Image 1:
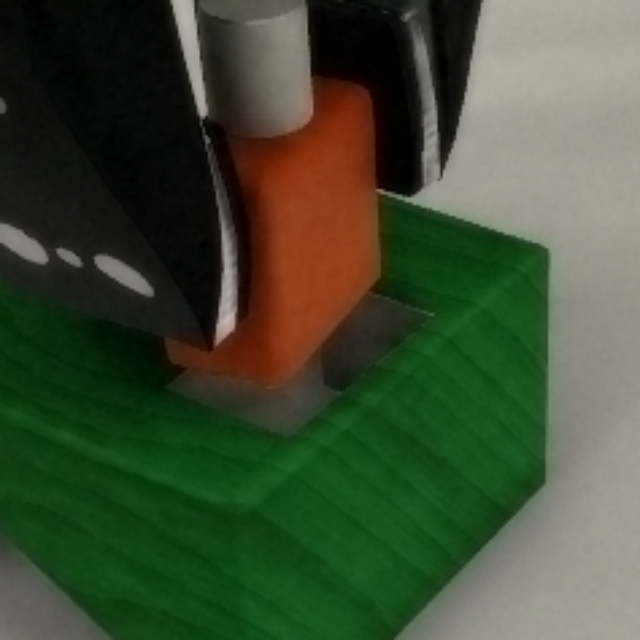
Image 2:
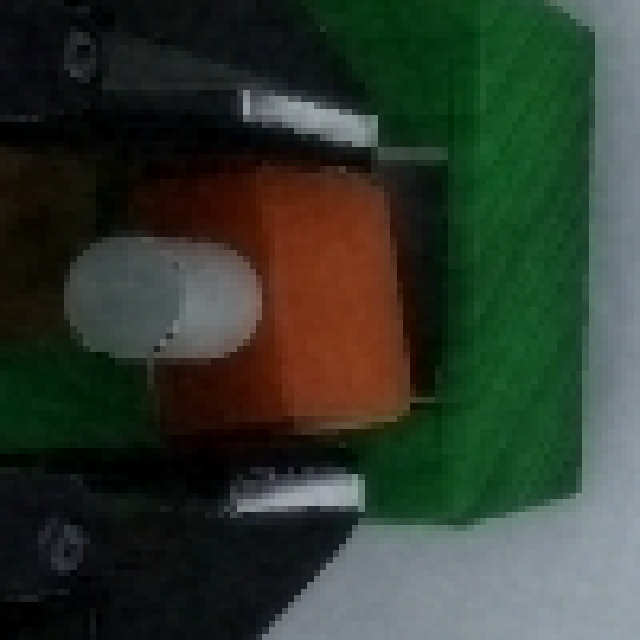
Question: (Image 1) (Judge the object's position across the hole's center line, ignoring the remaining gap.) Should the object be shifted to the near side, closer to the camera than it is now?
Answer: No
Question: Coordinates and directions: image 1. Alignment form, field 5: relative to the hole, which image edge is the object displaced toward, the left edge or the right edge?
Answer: Left edge
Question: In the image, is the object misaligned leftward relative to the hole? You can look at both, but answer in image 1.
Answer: Yes
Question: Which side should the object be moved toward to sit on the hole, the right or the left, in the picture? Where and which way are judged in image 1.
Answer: right
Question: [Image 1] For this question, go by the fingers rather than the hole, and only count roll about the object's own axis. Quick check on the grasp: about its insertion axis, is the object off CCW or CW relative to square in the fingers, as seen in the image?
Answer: CCW
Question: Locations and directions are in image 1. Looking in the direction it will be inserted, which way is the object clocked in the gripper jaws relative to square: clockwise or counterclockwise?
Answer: Counterclockwise
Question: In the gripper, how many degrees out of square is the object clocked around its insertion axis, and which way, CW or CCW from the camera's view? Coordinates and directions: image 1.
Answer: 10° CCW
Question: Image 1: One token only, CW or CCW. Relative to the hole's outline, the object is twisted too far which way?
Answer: CCW
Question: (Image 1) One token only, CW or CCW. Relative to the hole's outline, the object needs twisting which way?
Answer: CW
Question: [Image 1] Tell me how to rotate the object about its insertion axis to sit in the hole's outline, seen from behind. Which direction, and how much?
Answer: Clockwise, 10 degrees
